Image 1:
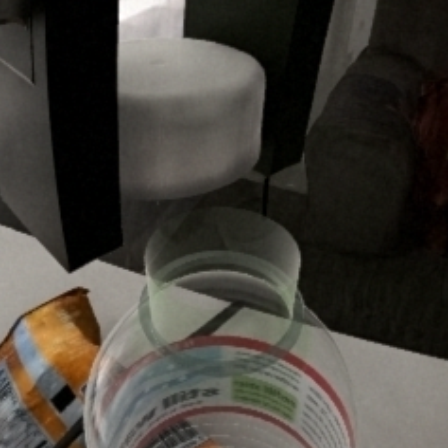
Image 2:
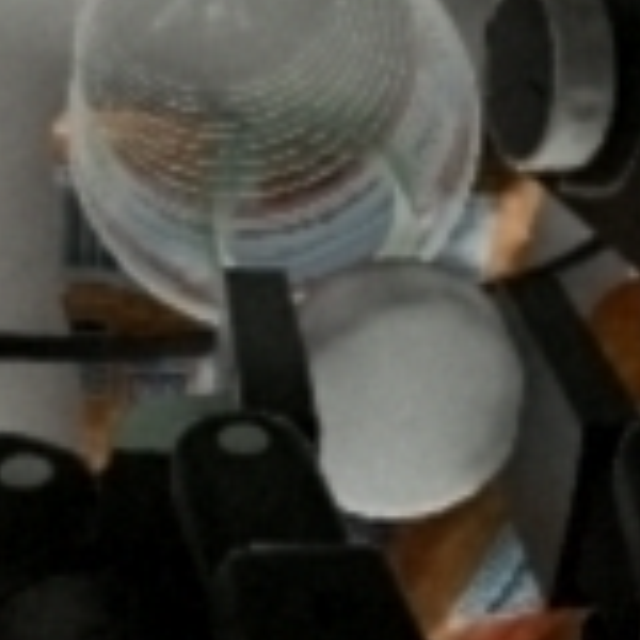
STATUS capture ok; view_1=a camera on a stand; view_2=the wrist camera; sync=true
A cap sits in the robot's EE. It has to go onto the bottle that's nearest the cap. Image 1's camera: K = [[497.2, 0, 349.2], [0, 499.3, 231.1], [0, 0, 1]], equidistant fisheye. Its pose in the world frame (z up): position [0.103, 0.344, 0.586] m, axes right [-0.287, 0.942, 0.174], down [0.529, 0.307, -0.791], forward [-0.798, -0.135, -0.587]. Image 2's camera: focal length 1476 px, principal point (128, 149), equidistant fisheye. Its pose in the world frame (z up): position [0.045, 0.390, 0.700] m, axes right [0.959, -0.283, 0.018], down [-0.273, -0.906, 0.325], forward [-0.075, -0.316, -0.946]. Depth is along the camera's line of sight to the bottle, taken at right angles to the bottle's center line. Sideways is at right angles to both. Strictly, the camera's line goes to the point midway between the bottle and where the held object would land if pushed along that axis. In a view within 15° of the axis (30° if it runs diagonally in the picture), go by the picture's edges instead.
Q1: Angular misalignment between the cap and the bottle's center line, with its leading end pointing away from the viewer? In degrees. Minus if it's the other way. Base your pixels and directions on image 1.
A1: -1.3
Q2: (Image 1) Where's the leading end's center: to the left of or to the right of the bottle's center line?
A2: Left
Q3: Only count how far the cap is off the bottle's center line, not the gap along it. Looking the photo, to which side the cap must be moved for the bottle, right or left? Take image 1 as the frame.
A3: Right
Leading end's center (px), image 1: (158, 143)
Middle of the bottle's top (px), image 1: (221, 303)
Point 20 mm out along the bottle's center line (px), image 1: (223, 203)
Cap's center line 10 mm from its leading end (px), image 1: (159, 71)
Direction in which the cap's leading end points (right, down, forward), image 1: [-0.17, 0.80, 0.57]
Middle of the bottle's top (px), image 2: (308, 216)
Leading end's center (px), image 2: (390, 367)
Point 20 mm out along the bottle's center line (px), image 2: (331, 280)
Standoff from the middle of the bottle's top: 28.6 mm
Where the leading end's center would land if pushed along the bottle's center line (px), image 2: (350, 266)
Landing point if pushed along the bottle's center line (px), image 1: (168, 299)
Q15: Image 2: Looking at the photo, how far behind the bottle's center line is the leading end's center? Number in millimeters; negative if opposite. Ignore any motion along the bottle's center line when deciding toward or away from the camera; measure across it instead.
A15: 8.6
